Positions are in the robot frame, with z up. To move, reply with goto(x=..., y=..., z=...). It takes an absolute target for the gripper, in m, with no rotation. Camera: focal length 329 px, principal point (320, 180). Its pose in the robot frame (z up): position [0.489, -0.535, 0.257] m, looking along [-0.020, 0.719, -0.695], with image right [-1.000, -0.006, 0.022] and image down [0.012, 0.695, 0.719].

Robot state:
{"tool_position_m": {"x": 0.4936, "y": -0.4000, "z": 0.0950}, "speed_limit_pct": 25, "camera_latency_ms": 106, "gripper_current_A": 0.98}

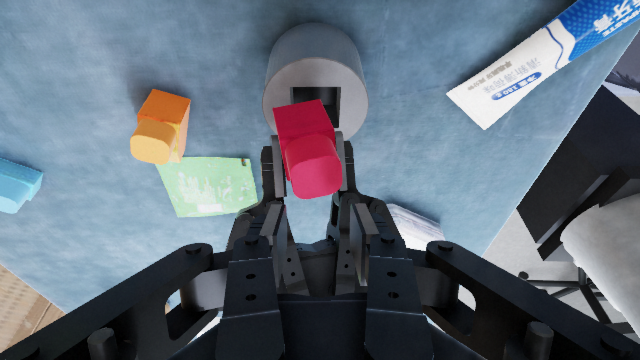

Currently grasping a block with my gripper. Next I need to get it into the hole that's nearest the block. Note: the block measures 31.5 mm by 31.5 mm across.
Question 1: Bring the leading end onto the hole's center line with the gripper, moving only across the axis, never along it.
goto(x=0.4827, y=-0.3995, z=0.0950)
